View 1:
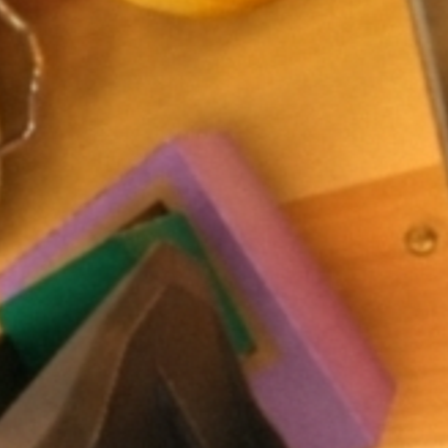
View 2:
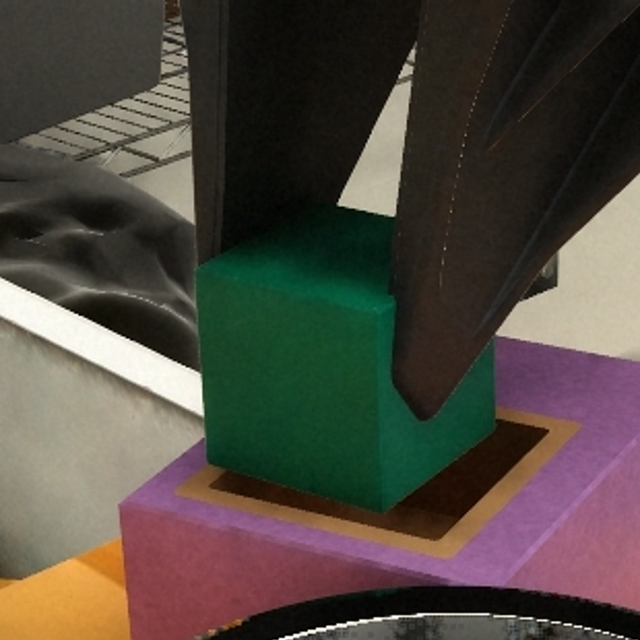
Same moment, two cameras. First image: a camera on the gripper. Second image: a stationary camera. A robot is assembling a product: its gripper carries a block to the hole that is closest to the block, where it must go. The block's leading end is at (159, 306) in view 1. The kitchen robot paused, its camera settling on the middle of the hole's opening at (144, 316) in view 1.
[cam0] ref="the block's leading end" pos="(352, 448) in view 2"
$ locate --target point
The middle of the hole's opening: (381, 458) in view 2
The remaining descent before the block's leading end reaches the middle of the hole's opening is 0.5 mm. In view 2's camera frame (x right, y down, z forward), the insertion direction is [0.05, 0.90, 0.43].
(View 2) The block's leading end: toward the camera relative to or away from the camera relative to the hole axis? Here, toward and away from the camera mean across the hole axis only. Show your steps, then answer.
View 2: leading end at (352, 448), hole at (381, 458)
View 1: leading end at (159, 306), hole at (144, 316)
Let g be the gap along the axis, d the offset away from view 2's camera, and s the offset to the right in view 2
s ≈ -3.9 mm
In view 2 it looks 1.5 mm out along the axis: 0.89 g + 0.46 d = 1.5
In view 1 it looks -0.1 mm across the axis (down is positive): 0.86 d + 0.51 s = -0.1
Solving: g = 0.6 mm, d = 2.2 mm
So: Away

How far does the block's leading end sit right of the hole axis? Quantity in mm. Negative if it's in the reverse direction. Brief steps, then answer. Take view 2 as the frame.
Leading end at (352, 448), hole at (381, 458)
Gap along the axis ≈ 0.5 mm
Pushed straight in, it lands at (352, 451)
Its miss has a component of 28.8 px left
Scale that way ≈ 7.31 px/mm
Offset = 28.8 / 7.31 = 3.9 mm
So: -3.9

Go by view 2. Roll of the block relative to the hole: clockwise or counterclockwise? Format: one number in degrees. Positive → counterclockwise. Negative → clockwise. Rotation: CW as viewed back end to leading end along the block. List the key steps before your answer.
Across its leading end, its midline runs from (266, 425) to (442, 472)
Matched to the hole, that would run from (261, 428) to (447, 469)
So it's rolled about 5° clockwise
So: -5
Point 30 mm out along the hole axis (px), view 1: (68, 363)
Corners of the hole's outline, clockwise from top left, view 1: (41, 287), (160, 197), (260, 350), (128, 424)
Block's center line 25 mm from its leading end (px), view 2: (346, 280)
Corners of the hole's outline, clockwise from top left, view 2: (205, 487), (332, 384), (551, 429), (437, 542)
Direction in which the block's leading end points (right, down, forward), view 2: [0.05, 0.90, 0.43]
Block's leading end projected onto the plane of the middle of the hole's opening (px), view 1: (160, 306)

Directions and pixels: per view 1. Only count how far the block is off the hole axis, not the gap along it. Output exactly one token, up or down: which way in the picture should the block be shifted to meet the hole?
down

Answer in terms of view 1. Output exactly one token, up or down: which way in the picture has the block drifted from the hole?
up
